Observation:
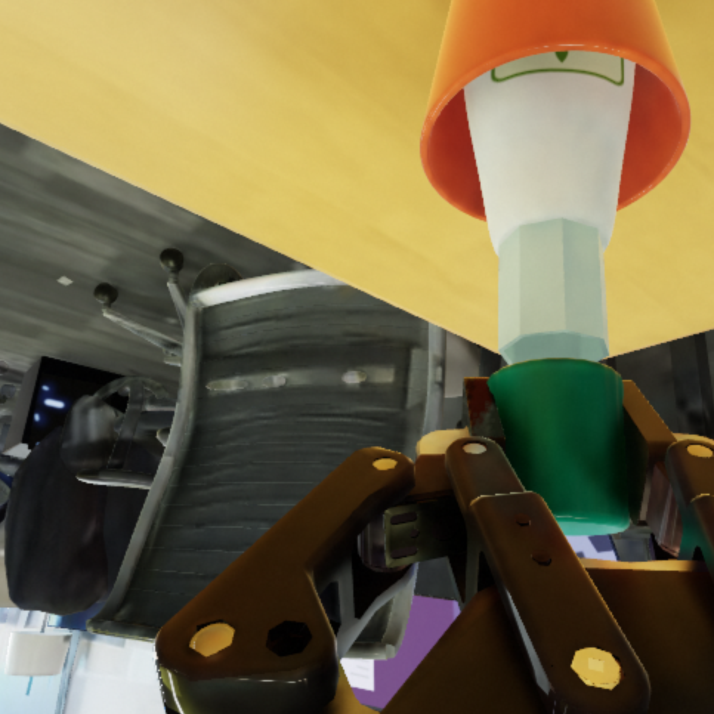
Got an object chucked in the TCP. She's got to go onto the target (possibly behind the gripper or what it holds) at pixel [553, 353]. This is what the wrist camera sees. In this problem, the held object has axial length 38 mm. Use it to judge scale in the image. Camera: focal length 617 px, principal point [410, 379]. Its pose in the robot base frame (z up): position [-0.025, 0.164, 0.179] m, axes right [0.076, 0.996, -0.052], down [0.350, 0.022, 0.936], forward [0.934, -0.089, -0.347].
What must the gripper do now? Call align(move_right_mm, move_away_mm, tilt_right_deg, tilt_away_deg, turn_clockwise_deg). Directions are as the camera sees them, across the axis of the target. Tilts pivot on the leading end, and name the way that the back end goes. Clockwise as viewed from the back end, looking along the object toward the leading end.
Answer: align(0.4, -0.5, 0, -1, 0)
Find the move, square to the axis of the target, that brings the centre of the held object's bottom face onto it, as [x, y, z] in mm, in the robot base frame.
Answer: [-0.6, 0.3, 0.0]
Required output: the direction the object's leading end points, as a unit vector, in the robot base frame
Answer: [-0.01, 0.00, -1.00]
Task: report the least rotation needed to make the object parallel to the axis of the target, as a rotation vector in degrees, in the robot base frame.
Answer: [0, -1, 0]
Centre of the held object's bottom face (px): [552, 379]
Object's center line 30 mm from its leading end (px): [556, 494]
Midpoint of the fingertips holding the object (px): [542, 410]
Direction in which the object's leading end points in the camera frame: [0.05, -0.94, 0.34]
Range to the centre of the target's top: 16.8 cm
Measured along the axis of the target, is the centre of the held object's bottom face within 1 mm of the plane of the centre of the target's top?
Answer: No
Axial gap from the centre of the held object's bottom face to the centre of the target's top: 7.3 mm
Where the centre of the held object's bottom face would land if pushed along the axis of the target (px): [551, 354]
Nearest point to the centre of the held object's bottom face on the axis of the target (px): [554, 379]
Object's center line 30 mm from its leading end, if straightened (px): [556, 494]
